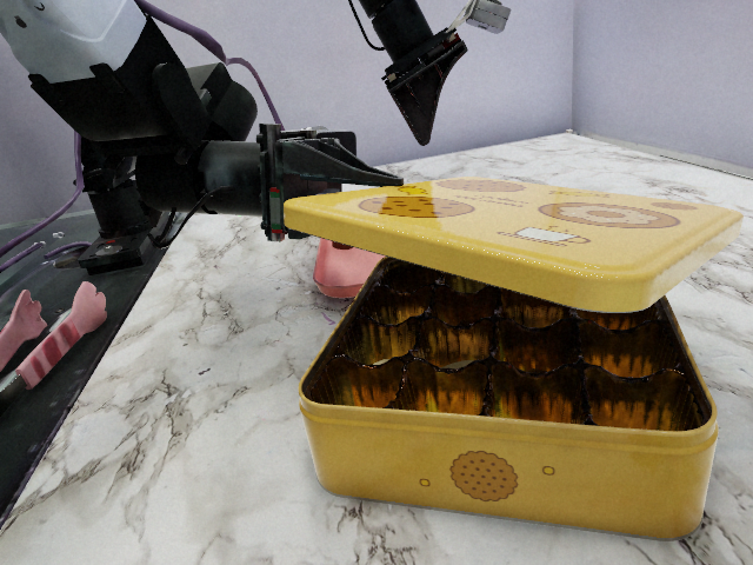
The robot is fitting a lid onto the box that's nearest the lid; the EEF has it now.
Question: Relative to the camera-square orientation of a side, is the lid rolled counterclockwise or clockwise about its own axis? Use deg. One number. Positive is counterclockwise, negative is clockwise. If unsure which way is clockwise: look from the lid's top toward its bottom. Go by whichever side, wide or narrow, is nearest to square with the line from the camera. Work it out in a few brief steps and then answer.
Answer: Across its bottom, its midline runs from (385, 204) to (704, 265)
Square to the camera, that would run from (348, 215) to (700, 243)
So it's rolled about 28° clockwise
Answer: -28
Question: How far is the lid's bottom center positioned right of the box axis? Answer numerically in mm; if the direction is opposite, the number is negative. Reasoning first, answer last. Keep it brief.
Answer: Bottom at (510, 228), box at (494, 311)
Gap along the axis ≈ 45.8 mm
Pushed straight on, it lands at (511, 301)
Its miss has a component of 17.6 px right
Scale that way ≈ 1.79 px/mm
Offset = 17.6 / 1.79 = 9.8 mm
Answer: +9.8
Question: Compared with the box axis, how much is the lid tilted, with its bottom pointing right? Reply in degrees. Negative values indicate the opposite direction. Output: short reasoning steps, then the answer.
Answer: Bottom at (510, 228)
10 mm back along its center line: (512, 210)
If it were straight, that would be at (509, 210)
The difference has a component of 2.5 px right
At about 1.93 px/mm, that's 2.5 / 1.93 = 1.3 mm
Its top leans asin(1.3 / 10) = 7° that way, so its bottom points left
Answer: -7
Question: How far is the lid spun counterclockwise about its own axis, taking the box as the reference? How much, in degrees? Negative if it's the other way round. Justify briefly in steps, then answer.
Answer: Across its bottom, its midline runs from (385, 204) to (704, 265)
Matched to the box, that would run from (349, 215) to (701, 243)
So it's rolled about 27° clockwise
Answer: -27
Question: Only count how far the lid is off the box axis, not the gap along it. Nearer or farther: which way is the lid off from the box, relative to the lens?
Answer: Farther
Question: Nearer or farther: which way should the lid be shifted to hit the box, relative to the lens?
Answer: Nearer
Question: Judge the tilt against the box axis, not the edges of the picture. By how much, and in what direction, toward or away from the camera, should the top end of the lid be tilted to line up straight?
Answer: 8° toward the camera
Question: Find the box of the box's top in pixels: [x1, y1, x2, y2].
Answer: [283, 246, 734, 440]
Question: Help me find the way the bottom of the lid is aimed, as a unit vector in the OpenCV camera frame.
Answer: [-0.02, 0.95, 0.32]
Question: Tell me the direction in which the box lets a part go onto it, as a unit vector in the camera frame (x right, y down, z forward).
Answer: [0.14, 0.89, 0.43]
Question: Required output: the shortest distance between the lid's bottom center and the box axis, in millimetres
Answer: 14.7 mm
